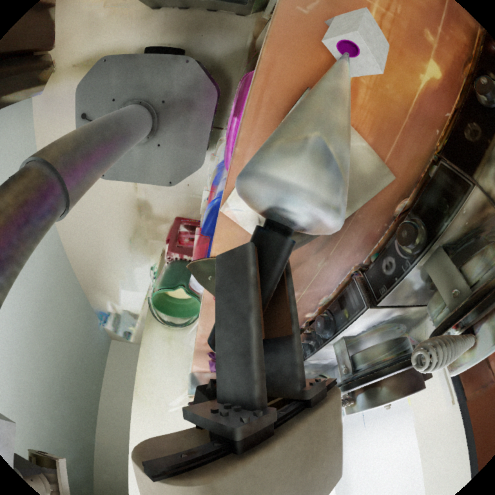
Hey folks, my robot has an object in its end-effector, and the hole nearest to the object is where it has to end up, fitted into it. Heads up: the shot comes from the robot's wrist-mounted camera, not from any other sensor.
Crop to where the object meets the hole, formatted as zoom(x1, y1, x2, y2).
zoom(300, 0, 400, 100)
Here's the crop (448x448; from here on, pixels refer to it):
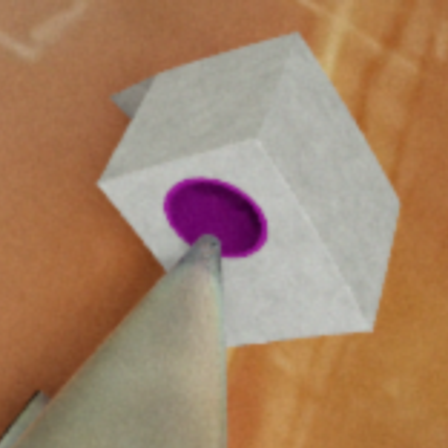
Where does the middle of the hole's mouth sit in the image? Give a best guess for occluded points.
[215, 218]
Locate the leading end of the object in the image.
[211, 237]
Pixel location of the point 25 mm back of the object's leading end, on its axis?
[184, 312]
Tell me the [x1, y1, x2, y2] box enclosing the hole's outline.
[170, 182, 261, 253]
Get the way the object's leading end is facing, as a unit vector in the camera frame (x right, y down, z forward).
[0.39, -0.92, -0.06]
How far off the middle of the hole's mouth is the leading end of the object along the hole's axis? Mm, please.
3.7 mm
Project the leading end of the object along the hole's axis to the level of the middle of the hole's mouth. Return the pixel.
[215, 226]
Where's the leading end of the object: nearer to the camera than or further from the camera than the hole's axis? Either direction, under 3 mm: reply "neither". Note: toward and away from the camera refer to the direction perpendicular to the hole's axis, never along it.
neither
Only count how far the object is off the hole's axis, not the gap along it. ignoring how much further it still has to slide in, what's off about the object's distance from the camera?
it's too far
